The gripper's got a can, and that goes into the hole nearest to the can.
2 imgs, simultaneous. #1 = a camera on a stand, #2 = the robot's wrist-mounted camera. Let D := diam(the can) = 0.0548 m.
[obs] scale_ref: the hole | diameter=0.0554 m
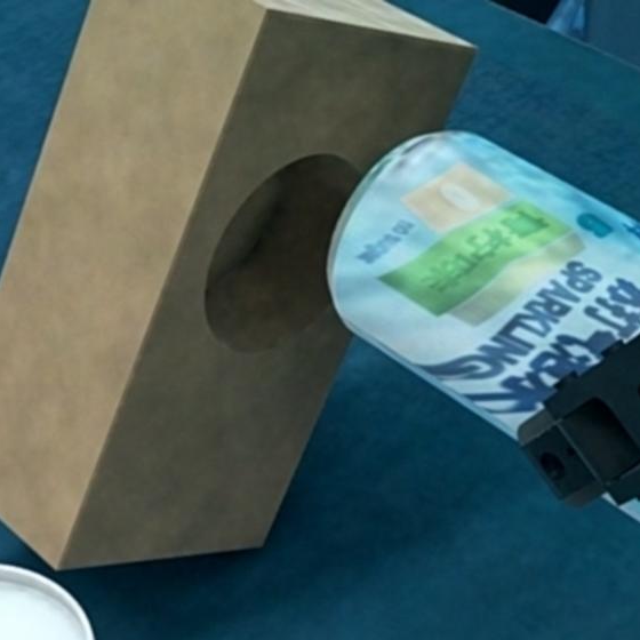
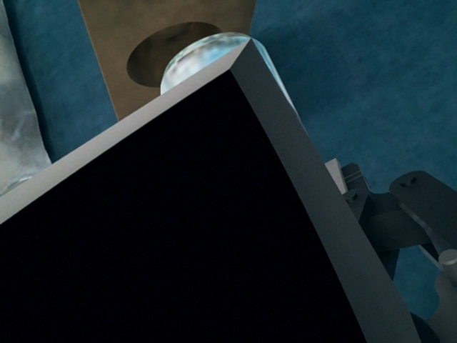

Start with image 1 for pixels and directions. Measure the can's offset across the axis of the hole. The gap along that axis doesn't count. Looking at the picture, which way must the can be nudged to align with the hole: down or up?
Down

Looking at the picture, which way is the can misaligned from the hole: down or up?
Up

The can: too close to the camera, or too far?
Too far

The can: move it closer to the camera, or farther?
Closer

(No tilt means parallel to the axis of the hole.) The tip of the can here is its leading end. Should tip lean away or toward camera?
away

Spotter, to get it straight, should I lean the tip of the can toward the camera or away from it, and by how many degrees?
Away from the camera, 2°

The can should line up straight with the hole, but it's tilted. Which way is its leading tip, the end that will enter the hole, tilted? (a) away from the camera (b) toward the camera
b
